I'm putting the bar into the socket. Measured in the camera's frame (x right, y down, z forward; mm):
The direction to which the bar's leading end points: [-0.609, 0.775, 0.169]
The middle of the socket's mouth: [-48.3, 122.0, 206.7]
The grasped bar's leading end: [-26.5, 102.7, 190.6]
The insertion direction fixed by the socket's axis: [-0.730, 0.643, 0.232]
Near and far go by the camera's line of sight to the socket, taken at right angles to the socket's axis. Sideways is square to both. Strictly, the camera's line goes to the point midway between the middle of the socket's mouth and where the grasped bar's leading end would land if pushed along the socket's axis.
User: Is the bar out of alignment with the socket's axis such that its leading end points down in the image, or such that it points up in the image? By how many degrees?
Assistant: Down, 11°
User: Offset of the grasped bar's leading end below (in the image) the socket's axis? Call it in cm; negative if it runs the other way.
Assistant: +0.3
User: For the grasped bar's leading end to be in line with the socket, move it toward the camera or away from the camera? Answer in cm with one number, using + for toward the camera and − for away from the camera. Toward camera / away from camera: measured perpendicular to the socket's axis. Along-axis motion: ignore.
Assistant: -0.8
